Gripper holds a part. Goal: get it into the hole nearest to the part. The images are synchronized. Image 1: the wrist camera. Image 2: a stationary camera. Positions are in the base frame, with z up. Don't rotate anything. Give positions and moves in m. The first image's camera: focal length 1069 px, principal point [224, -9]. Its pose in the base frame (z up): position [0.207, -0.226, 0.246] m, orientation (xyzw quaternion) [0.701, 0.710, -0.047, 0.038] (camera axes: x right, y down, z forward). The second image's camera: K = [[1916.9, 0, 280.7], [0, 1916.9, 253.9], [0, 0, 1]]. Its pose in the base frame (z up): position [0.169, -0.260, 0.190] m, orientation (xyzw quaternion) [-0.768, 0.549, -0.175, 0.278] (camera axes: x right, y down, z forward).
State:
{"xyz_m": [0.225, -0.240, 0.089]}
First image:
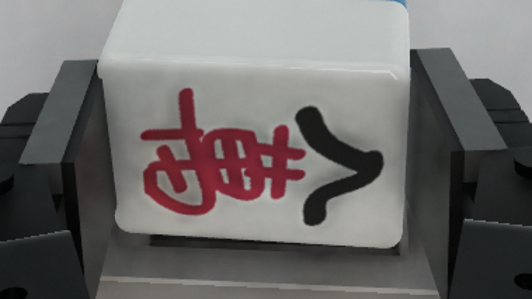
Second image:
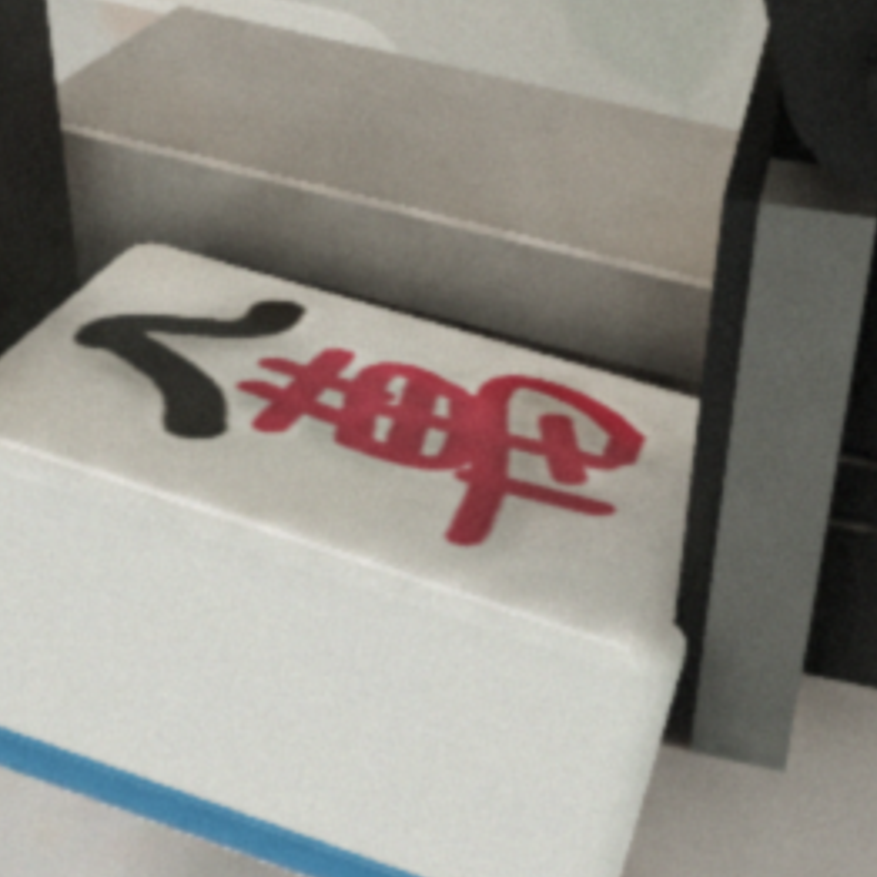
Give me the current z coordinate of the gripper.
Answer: 0.089
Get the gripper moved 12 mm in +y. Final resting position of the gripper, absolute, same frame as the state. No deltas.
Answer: [0.225, -0.228, 0.089]
